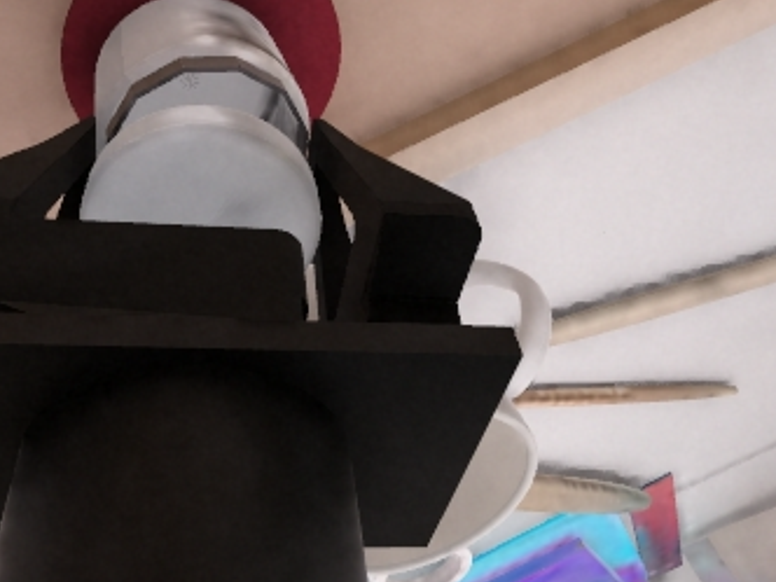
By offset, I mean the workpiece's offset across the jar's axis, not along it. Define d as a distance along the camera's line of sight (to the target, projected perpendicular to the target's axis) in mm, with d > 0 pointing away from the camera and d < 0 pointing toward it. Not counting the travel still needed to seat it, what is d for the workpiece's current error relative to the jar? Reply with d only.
10
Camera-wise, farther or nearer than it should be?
Farther
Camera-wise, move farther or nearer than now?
Nearer
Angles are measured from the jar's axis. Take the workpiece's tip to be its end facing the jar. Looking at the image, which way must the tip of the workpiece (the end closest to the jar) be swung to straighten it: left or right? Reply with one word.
left
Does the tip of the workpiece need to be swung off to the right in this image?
No.
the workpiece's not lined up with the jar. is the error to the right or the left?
to the left
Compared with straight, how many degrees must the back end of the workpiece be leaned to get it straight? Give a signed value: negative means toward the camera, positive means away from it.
+3°
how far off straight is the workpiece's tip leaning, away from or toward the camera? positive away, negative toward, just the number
+3°
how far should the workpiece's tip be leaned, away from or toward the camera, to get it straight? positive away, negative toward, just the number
-3°
